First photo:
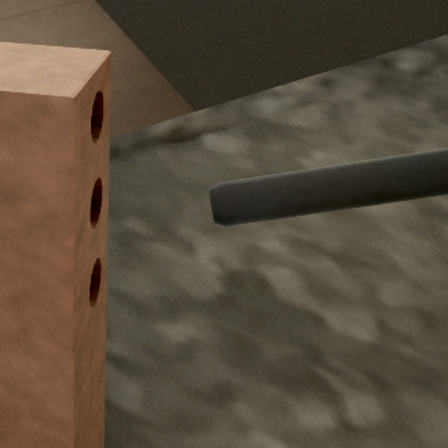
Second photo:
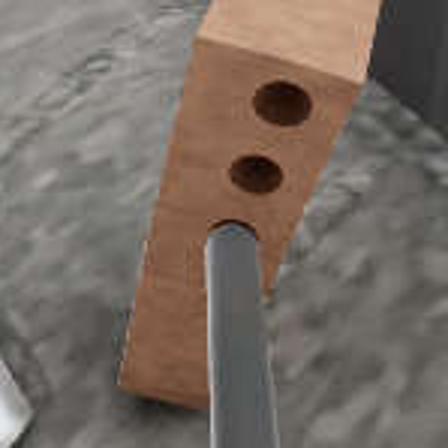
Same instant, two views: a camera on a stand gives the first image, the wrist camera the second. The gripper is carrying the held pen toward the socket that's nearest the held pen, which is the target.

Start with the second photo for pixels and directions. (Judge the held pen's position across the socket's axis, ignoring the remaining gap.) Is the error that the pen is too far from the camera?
No
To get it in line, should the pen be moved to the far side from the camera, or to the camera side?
To the far side from the camera, 2.3 mm.
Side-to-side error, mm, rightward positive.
-0.8 mm
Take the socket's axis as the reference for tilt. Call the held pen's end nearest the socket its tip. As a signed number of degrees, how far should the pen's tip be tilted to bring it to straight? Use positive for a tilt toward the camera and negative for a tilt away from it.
+11.6°
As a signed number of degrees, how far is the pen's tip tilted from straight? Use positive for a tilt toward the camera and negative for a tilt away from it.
-11.6°
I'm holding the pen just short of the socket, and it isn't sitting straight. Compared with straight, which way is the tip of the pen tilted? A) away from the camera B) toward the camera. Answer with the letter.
A
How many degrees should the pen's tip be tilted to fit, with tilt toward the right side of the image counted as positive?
10.4°
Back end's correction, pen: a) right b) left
b
